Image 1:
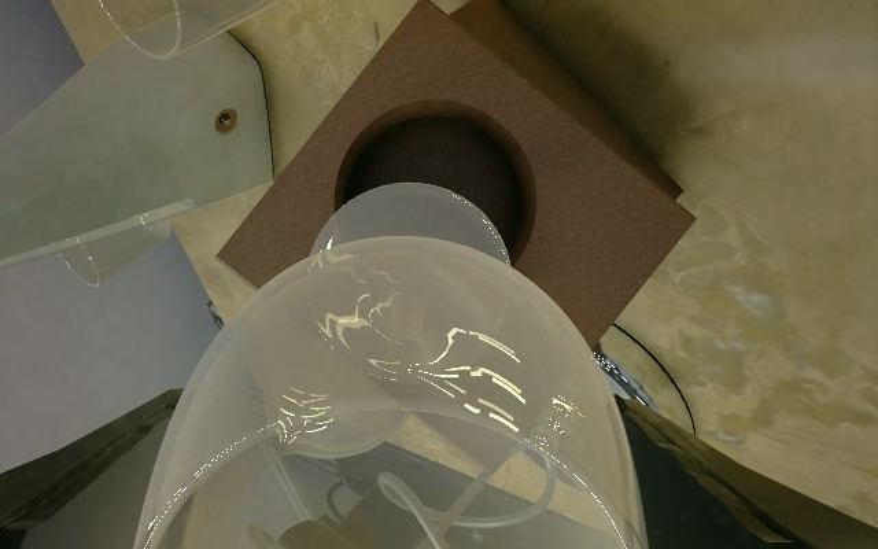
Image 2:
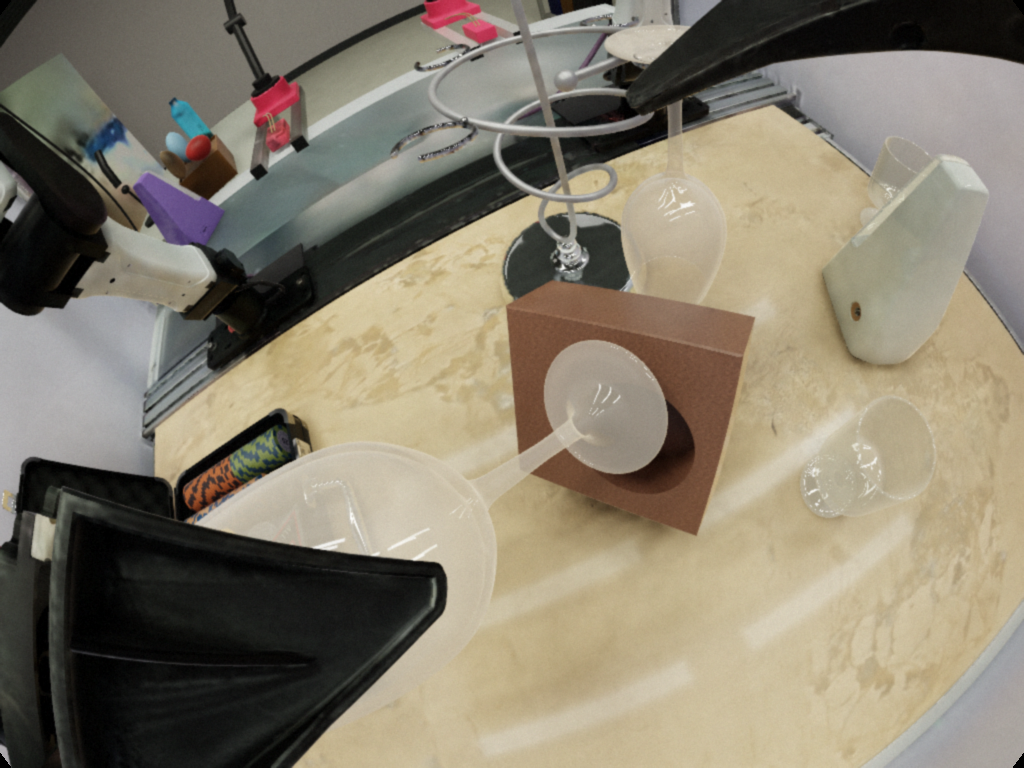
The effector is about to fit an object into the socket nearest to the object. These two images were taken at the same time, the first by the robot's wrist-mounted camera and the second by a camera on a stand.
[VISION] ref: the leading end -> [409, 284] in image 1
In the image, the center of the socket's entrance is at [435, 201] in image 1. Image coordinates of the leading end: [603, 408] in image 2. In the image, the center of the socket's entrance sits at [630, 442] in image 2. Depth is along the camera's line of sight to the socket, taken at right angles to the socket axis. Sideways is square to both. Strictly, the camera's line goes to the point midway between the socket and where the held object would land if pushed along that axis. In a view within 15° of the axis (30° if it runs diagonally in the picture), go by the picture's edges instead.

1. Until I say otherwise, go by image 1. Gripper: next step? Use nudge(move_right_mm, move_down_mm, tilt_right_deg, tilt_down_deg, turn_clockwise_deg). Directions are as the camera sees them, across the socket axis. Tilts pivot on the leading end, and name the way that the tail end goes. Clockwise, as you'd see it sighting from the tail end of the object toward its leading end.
nudge(9.6, -29.8, 0, -10, 0)
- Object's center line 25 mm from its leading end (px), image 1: [408, 301]
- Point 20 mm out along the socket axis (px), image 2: [616, 463]
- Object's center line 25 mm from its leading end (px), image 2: [576, 427]
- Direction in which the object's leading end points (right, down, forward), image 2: [0.65, -0.31, 0.69]
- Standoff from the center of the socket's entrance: 0.0163 m
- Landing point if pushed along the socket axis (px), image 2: [616, 393]
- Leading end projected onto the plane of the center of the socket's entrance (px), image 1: [410, 281]

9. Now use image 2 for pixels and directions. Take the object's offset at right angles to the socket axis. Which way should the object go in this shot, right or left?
It should go right.
